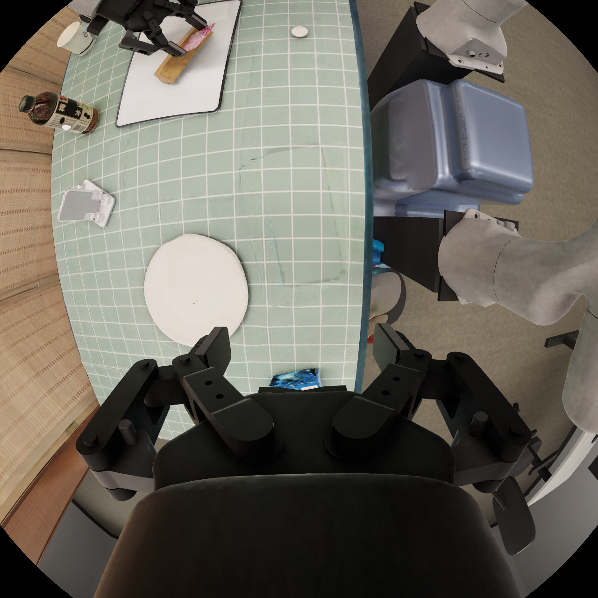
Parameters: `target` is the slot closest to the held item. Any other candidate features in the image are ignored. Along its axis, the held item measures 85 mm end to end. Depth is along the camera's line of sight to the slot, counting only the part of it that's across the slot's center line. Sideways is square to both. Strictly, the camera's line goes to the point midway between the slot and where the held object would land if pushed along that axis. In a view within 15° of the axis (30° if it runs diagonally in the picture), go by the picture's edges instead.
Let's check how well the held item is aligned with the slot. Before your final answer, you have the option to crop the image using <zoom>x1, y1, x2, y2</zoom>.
<zoom>150, 0, 250, 100</zoom>
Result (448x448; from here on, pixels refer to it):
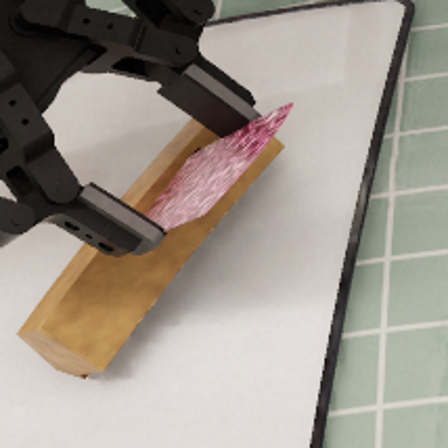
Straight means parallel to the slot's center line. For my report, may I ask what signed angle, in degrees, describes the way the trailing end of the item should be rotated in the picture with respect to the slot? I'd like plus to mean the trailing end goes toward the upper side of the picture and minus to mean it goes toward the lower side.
-7°
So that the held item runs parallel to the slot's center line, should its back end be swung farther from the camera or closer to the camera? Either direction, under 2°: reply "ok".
farther
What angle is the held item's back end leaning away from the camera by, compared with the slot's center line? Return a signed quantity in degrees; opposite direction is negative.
-3
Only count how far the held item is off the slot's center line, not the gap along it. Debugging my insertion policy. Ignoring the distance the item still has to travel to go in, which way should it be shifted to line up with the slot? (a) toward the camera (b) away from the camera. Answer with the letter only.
b
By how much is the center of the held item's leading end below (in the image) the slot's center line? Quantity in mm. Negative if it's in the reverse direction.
+1.9
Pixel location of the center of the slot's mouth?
[159, 199]
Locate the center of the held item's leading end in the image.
[148, 206]
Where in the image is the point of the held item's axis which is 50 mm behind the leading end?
[206, 178]
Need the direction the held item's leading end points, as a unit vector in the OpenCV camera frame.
[-0.72, -0.53, 0.45]
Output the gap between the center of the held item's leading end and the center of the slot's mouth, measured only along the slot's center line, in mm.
2.9 mm
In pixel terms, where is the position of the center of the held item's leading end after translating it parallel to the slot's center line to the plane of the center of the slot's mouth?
[145, 207]
